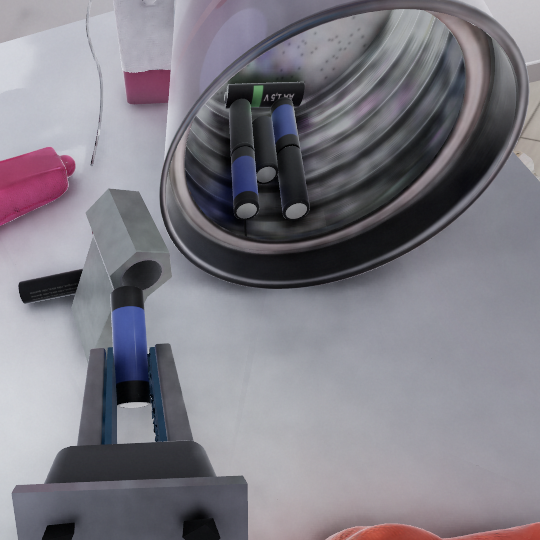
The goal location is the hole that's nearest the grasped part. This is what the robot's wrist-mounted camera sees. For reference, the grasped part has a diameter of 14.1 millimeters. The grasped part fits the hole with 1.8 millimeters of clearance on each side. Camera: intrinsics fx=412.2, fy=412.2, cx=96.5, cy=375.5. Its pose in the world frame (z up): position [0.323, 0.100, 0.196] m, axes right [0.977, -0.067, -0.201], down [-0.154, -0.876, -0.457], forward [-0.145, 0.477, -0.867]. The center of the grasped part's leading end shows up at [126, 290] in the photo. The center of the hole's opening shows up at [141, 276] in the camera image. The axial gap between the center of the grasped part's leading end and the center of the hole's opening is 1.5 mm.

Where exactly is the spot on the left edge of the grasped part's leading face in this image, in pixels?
[111, 292]

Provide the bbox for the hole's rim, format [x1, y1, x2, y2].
[121, 260, 161, 291]

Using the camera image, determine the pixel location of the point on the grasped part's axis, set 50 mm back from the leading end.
[133, 404]

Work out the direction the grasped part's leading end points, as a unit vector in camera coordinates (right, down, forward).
[-0.04, -0.96, 0.26]

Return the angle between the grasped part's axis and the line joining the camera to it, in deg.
63°

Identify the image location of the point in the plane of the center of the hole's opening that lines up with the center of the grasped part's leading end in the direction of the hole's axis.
[125, 287]

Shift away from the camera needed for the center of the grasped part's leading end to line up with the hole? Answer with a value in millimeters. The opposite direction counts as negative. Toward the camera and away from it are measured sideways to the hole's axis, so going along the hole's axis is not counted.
-2.3

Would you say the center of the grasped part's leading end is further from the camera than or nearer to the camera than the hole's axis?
further

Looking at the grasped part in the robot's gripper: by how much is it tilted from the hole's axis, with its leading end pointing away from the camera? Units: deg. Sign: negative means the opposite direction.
-11

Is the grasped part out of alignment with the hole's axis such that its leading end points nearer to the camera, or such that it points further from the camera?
nearer

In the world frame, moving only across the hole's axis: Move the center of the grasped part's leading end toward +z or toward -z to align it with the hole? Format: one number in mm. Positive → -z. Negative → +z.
-3.4

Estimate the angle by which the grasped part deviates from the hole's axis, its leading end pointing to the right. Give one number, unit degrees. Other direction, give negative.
17

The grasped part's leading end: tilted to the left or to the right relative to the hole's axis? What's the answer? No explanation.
right

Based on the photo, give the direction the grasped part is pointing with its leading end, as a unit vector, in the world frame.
[0.07, 0.97, 0.22]

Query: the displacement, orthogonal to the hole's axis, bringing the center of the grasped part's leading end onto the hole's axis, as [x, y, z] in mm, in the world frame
[7.7, 1.5, 3.4]

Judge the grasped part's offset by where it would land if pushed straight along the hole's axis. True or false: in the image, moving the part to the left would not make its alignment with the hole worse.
False

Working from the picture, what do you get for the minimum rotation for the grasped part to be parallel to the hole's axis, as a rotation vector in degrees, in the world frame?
[-13, -3, 15]
